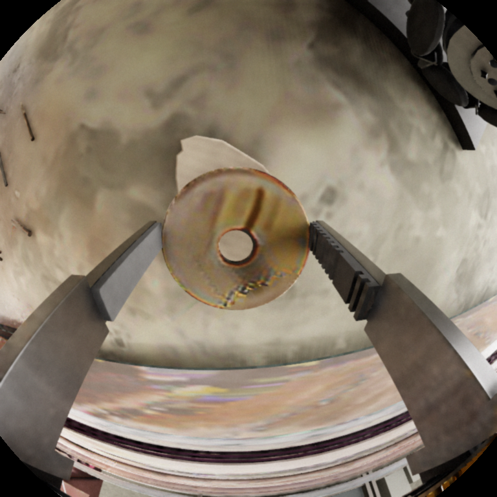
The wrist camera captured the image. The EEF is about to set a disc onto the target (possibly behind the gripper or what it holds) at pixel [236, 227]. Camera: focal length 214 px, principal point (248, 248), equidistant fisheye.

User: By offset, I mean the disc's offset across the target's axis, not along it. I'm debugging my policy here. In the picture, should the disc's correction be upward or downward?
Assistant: Downward
